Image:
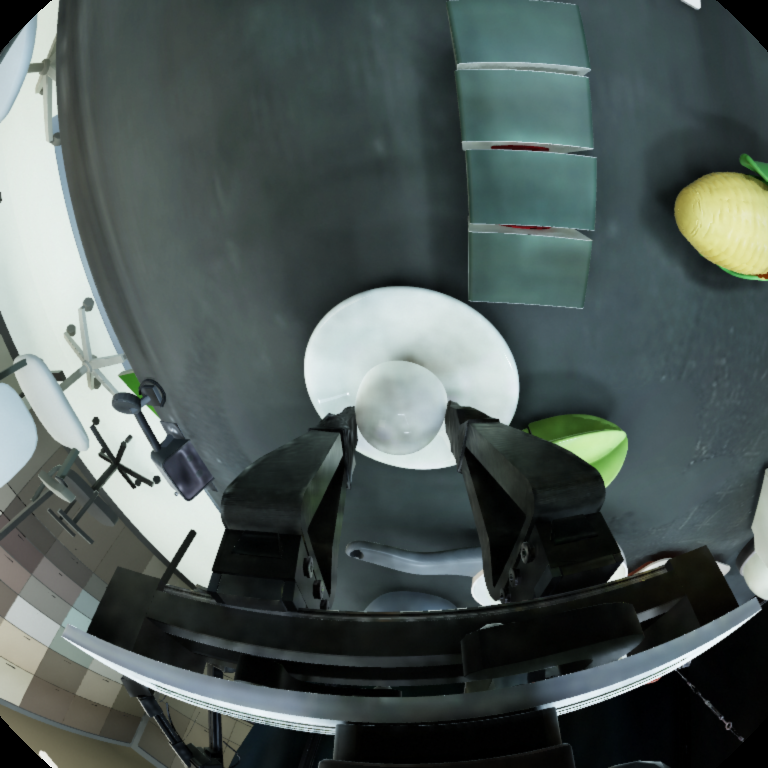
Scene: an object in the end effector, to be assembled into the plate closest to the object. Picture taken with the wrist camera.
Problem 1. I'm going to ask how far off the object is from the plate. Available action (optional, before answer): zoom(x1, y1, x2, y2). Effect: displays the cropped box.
zoom(240, 190, 570, 520)
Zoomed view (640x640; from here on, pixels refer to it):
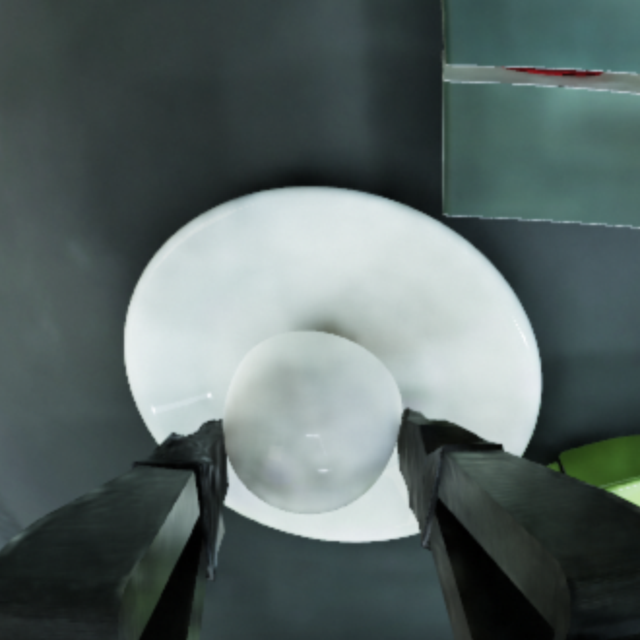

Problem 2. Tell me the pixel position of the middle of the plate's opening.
(320, 396)

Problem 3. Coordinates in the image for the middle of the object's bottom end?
(316, 403)

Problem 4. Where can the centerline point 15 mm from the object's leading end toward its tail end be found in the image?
(302, 447)

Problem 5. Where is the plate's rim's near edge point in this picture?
(370, 221)

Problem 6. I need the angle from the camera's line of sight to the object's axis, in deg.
38

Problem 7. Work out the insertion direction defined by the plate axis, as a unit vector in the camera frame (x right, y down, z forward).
[0.22, -0.56, 0.80]

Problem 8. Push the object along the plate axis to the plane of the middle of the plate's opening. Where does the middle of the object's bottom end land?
(322, 384)

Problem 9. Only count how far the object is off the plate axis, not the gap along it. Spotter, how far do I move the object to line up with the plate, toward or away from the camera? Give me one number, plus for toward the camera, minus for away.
-3.5 mm
